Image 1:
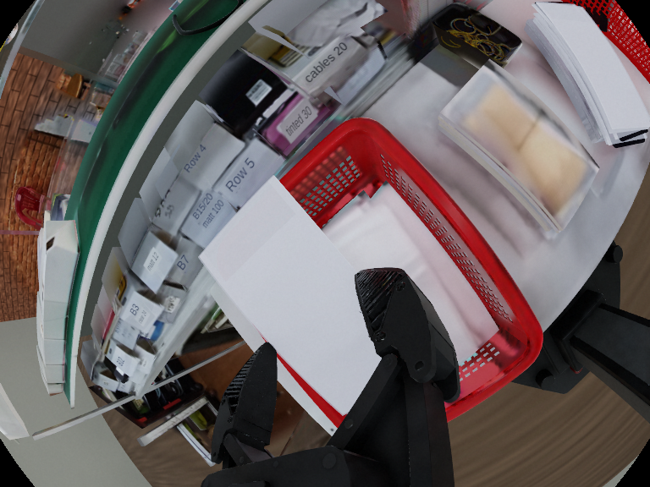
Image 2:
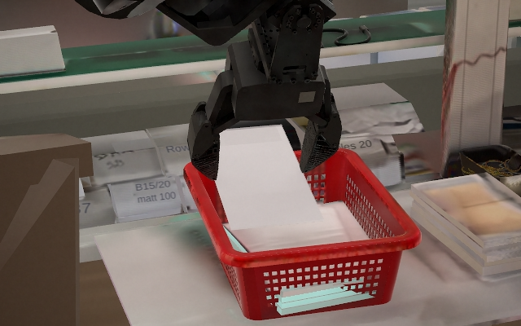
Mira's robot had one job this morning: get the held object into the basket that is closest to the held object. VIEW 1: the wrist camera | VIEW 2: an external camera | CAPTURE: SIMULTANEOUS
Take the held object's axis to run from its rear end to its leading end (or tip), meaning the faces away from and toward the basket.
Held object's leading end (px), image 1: (311, 313)
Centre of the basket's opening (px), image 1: (371, 306)
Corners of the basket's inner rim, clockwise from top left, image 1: (223, 257), (359, 123), (538, 347), (370, 448)
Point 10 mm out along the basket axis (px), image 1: (369, 310)
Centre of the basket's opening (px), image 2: (295, 197)
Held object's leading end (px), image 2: (258, 174)
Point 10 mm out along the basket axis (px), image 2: (295, 187)
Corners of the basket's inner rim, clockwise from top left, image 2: (193, 165), (344, 150), (413, 233), (236, 254)
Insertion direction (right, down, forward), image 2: [0.02, 0.93, 0.37]
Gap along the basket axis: 19 mm
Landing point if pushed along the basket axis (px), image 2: (258, 192)
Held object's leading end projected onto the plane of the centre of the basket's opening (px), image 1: (320, 307)

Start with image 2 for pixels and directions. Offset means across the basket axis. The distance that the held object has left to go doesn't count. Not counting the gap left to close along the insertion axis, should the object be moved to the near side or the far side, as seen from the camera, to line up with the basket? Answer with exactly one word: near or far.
near

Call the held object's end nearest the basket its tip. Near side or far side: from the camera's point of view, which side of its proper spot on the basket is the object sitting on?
Far side

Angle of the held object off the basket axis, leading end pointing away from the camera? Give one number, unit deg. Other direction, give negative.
10.9

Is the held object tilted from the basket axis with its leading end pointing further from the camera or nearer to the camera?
Further

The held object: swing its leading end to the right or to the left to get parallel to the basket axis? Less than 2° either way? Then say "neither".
Right

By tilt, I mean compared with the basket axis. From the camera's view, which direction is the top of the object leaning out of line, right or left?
Right

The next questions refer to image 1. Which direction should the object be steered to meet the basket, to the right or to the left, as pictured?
It should be steered to the right.

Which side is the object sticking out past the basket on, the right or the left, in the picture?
left
